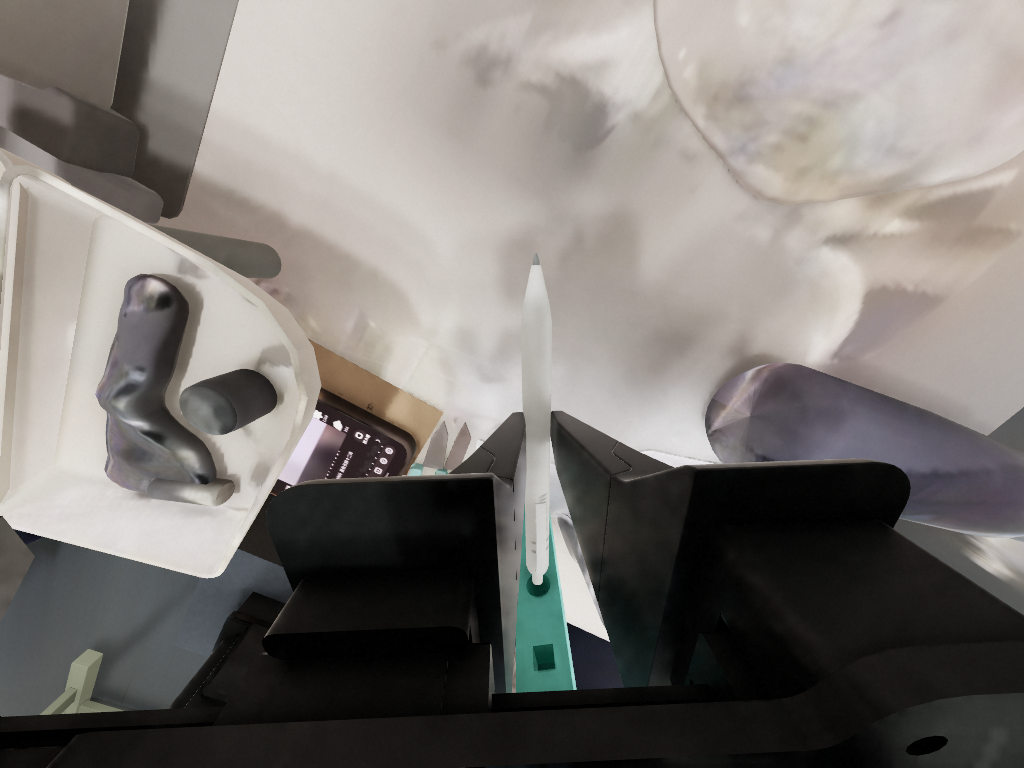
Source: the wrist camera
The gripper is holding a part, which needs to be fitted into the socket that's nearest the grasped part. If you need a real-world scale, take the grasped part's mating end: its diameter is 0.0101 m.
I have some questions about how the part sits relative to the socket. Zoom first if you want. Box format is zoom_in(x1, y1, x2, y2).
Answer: zoom_in(480, 500, 600, 620)
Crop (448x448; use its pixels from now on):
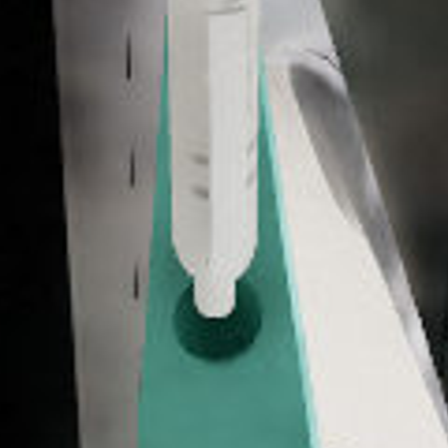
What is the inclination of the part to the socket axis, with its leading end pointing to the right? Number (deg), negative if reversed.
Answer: -10
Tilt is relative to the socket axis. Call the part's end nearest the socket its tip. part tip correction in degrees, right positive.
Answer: 10
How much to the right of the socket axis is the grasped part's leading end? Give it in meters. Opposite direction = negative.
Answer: 0.000
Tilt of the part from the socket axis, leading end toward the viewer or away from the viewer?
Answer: away
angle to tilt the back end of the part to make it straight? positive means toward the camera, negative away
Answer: -3°
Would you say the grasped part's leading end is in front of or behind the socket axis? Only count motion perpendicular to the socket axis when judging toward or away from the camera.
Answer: in front
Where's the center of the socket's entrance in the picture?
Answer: x=217, y=316
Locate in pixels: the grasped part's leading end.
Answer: x=214, y=302
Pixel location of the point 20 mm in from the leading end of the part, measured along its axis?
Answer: x=213, y=181
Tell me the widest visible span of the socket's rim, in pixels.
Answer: 92
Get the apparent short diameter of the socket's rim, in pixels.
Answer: 85
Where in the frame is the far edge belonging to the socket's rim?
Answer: x=207, y=275
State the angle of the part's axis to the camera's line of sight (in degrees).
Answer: 37
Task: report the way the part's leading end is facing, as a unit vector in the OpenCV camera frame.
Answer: [0.03, 0.94, 0.34]
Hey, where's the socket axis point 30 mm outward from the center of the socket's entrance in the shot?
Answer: x=173, y=135
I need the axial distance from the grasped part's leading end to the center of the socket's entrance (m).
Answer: 0.005
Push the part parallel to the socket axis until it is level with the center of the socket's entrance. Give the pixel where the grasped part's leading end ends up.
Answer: x=221, y=329
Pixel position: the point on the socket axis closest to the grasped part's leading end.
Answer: x=210, y=289
